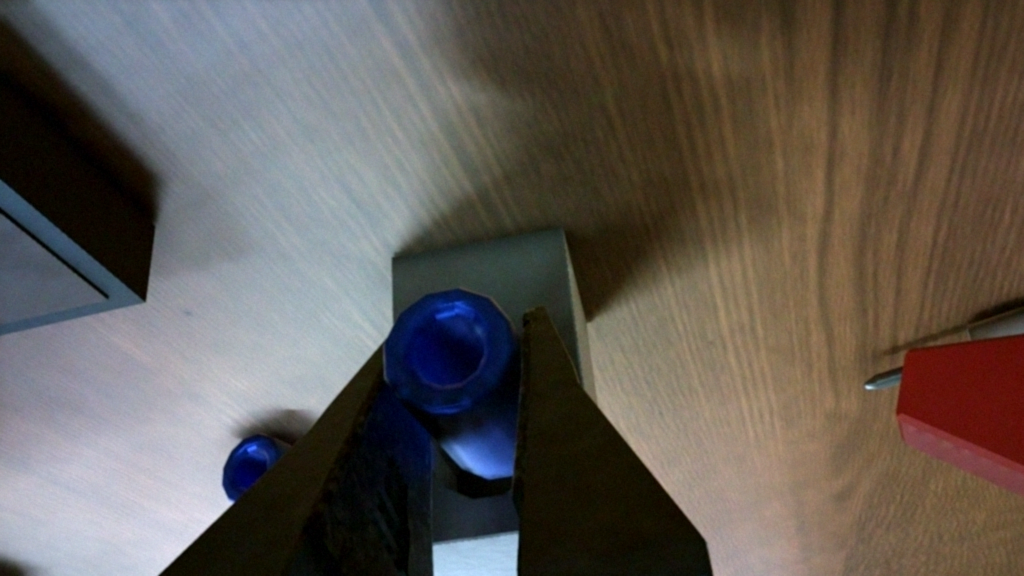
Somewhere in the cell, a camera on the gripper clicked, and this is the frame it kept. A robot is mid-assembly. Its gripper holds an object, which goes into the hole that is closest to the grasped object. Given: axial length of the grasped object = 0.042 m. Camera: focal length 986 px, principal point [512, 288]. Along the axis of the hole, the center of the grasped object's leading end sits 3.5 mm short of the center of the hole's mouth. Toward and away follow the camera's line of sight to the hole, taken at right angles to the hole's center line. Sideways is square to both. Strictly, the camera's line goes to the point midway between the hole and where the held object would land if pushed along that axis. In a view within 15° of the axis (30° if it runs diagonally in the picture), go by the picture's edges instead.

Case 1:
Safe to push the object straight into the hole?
No. Tilt the object's tail end 3° right and 4° away from the camera, pivoting on its leading end. Move the object 4 mm left. Then push it straight in.
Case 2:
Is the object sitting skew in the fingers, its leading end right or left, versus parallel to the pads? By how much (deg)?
0°
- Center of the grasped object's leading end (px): [500, 425]
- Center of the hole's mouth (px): [484, 442]
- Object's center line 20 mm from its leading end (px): [477, 392]
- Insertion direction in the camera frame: [0.18, 0.50, 0.84]
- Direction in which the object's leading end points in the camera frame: [0.20, 0.42, 0.88]
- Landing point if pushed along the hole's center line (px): [503, 431]
